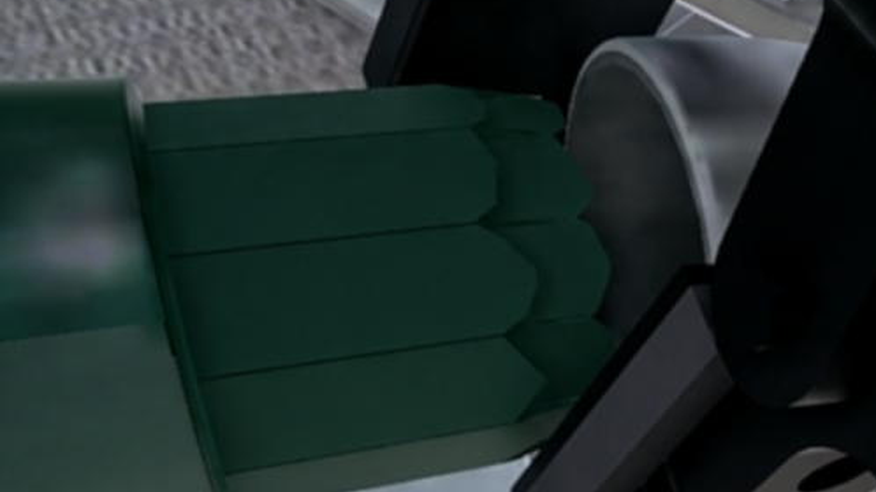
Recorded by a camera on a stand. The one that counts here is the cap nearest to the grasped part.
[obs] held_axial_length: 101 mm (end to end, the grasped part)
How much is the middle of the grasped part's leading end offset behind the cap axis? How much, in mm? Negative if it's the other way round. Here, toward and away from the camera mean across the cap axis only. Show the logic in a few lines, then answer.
Leading end at (573, 265), cap at (633, 256)
Gap along the axis ≈ 5.7 mm
Pushed straight in, it lands at (633, 257)
Its miss has a component of 0.8 px away from the viewer
Scale that way ≈ 3.71 px/mm
Offset = 0.8 / 3.71 = 0.2 mm
Final answer: 0.2
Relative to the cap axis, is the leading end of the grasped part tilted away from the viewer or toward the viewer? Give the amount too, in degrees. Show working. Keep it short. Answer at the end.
If it were straight, the grasped part would be seen about 73° from end-on
It's seen about 78° from end-on
Its rear end leans 78 - 73 = 5° away from the viewer, so its leading end points toward the viewer
Final answer: 5° toward
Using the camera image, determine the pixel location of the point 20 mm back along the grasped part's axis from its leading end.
(337, 295)
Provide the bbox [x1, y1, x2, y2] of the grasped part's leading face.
[532, 95, 620, 426]
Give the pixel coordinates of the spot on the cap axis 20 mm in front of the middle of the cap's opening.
(411, 285)
